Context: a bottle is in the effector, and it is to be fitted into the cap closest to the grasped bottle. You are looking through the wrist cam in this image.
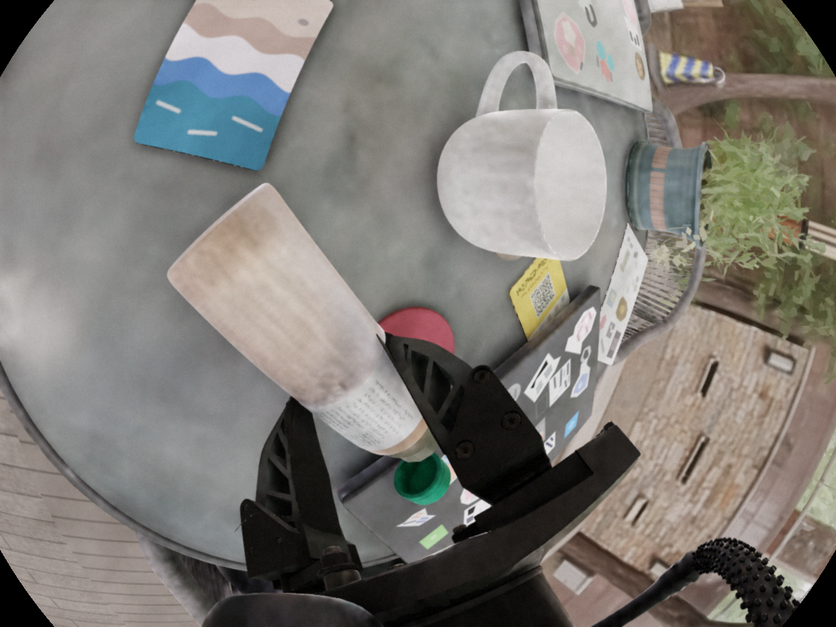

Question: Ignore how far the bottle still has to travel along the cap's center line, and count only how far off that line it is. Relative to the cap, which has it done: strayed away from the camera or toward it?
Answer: toward
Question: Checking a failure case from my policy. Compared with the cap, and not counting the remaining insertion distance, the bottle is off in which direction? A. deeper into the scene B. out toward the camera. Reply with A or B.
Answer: B
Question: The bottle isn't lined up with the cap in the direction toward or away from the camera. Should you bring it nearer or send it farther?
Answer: Farther
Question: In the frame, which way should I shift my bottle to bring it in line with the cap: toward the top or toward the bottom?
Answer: bottom
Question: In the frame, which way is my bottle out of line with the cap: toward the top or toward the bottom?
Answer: top
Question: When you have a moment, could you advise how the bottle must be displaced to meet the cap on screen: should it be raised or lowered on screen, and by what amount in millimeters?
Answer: Lowered, 19 mm
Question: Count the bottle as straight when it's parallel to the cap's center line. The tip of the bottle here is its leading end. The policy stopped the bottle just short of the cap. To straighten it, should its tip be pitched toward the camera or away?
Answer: Its tip should be pitched toward the camera.
